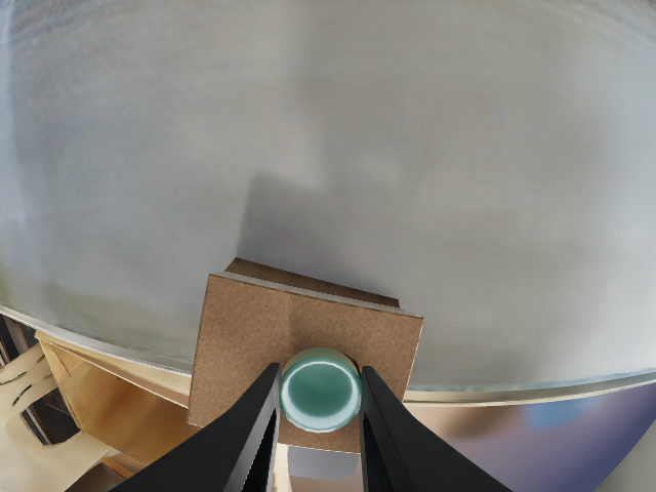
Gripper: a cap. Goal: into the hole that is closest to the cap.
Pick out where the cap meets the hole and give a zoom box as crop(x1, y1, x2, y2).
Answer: crop(240, 260, 390, 410)
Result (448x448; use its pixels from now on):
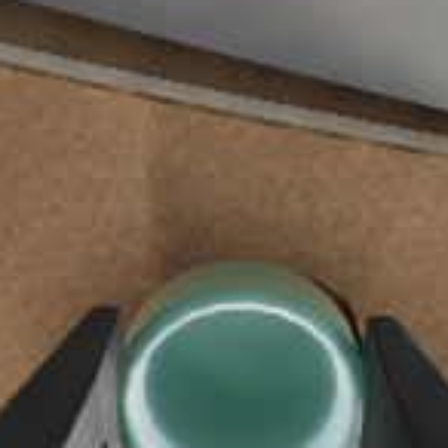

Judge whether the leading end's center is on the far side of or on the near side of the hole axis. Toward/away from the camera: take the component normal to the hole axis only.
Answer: Near side

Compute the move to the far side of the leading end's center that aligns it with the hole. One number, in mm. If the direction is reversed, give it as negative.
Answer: 5.2

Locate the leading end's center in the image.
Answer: [240, 371]

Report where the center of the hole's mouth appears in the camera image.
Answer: [259, 378]

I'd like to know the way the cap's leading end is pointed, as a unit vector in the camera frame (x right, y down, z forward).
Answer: [-0.03, 0.05, 1.00]

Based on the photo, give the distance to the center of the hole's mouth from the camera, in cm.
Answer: 13.2 cm

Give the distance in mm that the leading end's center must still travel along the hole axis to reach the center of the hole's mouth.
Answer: 8.7 mm

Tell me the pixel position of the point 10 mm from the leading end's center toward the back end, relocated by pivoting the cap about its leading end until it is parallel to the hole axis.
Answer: [249, 403]

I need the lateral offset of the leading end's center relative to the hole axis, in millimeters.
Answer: 5.6 mm
